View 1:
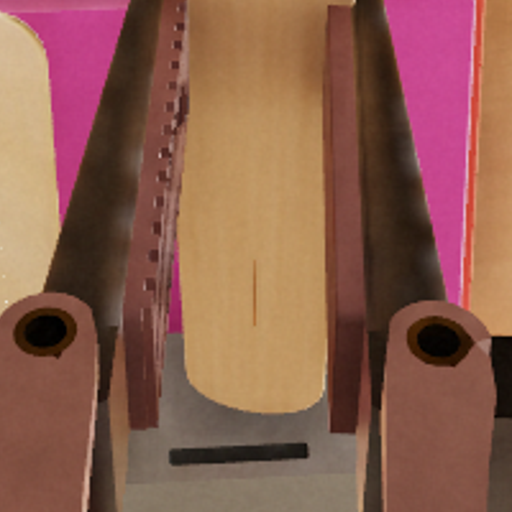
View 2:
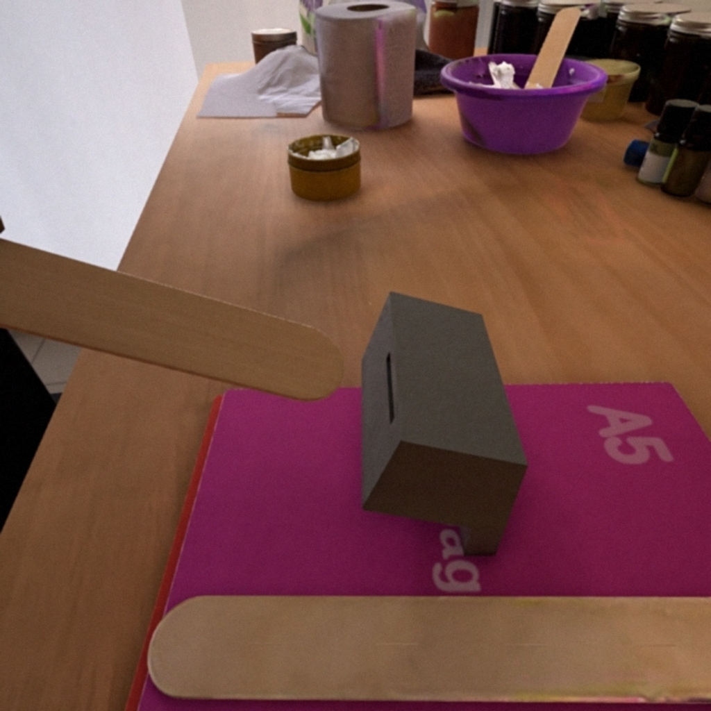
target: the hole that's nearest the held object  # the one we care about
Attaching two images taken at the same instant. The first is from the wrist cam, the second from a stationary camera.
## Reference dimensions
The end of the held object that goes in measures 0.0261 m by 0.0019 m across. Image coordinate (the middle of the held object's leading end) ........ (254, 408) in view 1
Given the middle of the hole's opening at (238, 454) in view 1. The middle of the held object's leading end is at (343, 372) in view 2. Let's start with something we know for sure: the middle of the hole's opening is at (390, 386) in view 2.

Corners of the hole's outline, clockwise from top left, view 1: (168, 449), (307, 442), (309, 458), (168, 466)
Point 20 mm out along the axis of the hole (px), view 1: (238, 399)
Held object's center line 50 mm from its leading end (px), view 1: (257, 270)
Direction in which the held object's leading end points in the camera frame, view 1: [0.00, 0.69, 0.72]
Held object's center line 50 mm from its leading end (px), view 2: (172, 325)
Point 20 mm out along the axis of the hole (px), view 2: (324, 372)
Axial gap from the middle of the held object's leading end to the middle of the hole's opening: 13.9 mm
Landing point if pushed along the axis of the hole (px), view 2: (387, 382)
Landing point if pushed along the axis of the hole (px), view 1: (253, 446)
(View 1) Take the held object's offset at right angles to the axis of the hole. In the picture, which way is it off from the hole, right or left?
right
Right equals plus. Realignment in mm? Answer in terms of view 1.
-3.0 mm
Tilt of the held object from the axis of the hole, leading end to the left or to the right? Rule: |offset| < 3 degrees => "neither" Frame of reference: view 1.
neither
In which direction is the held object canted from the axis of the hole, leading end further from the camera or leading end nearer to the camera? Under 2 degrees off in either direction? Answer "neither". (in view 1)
Further
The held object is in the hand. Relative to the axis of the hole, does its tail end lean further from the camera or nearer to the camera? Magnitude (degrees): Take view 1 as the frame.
Nearer, 4 degrees
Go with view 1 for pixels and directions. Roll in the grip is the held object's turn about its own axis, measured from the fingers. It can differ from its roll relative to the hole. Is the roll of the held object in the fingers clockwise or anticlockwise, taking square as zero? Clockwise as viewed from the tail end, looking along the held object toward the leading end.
Clockwise
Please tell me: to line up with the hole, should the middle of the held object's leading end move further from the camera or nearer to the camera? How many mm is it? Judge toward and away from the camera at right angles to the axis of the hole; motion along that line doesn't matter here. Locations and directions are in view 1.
Nearer, 1.8 mm
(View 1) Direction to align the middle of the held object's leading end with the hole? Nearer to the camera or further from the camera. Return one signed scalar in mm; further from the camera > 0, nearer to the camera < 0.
-1.8
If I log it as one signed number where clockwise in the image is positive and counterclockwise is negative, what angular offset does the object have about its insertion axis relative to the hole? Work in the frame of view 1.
12°
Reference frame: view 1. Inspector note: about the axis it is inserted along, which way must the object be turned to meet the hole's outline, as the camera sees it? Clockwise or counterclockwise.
counterclockwise
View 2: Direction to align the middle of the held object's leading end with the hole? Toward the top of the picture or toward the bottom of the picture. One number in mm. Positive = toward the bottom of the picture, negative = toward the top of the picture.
1.0
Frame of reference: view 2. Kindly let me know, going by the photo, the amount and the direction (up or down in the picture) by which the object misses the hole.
Up, 1.0 mm
